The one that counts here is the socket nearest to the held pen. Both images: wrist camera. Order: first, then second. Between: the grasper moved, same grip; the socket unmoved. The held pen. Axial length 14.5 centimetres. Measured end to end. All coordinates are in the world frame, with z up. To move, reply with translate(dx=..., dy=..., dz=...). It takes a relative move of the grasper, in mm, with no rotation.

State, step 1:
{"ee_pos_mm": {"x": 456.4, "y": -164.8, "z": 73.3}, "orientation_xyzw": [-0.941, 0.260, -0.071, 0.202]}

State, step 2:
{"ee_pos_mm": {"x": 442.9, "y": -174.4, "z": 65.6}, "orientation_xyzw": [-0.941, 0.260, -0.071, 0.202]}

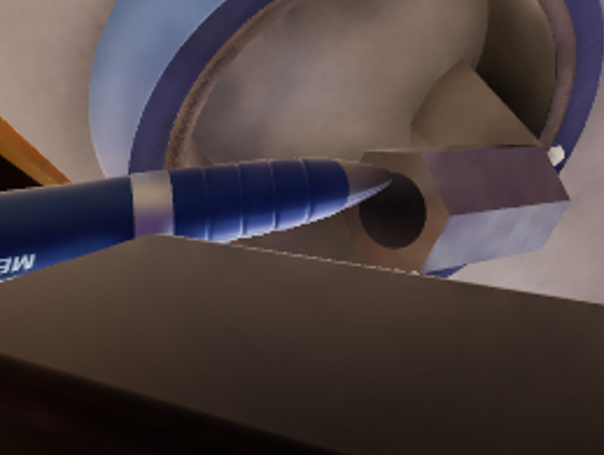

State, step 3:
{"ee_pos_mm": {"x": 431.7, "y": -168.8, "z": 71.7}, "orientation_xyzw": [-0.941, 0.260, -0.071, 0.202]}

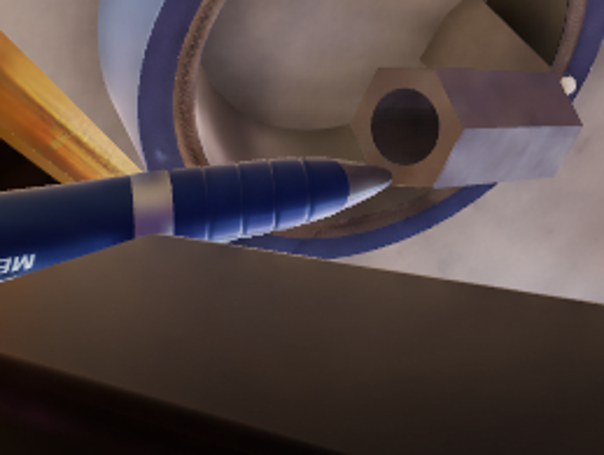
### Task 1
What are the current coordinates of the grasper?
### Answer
{"x": 431.7, "y": -168.8, "z": 71.7}
